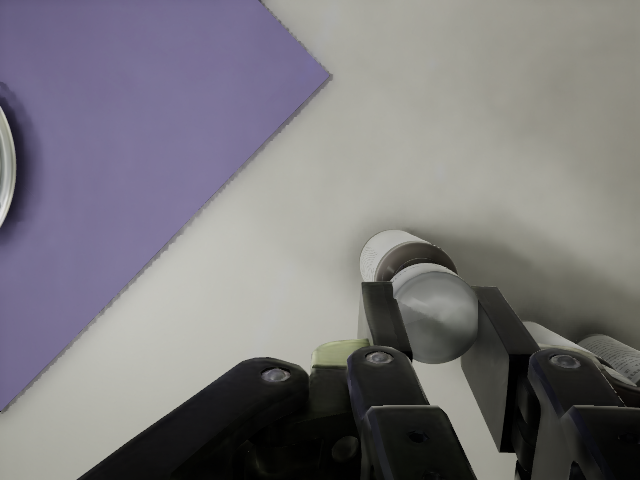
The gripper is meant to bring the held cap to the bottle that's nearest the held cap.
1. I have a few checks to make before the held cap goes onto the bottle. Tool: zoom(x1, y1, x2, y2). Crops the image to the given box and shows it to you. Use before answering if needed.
zoom(300, 220, 480, 400)
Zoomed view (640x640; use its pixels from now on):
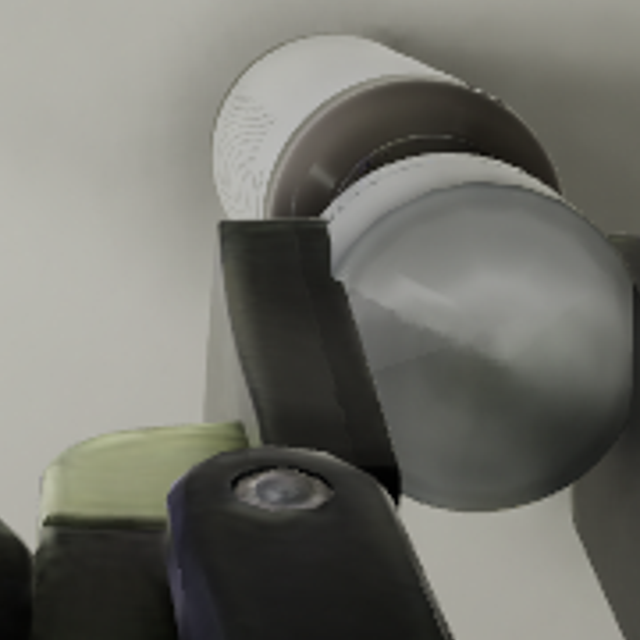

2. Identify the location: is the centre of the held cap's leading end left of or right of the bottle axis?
left

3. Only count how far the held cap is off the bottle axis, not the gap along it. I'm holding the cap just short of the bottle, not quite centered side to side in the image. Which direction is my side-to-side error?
Leftward.

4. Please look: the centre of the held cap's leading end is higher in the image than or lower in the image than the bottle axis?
lower

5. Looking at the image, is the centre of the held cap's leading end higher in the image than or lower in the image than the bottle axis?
lower

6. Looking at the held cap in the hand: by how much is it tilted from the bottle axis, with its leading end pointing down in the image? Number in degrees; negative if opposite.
-1

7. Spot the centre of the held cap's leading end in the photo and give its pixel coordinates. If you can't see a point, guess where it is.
(444, 310)

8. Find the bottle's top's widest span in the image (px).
211 px

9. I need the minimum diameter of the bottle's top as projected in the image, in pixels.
205 px

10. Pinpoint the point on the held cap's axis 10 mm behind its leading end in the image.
(472, 340)

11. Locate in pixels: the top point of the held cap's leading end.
(447, 152)

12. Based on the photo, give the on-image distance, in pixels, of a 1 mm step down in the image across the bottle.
13.0

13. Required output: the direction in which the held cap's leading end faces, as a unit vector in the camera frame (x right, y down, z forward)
[-0.04, -0.10, 0.99]

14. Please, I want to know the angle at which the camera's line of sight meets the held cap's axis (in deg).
15°

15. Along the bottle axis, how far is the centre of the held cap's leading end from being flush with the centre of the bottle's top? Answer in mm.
Unclear when looking along the axis: probably 14 to 35 mm. A side view would settle it.

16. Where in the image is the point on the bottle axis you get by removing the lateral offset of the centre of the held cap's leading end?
(499, 295)

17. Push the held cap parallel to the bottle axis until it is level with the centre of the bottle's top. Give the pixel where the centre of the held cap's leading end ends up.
(390, 258)

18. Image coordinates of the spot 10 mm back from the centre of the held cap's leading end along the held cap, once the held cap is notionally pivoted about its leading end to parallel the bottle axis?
(472, 336)
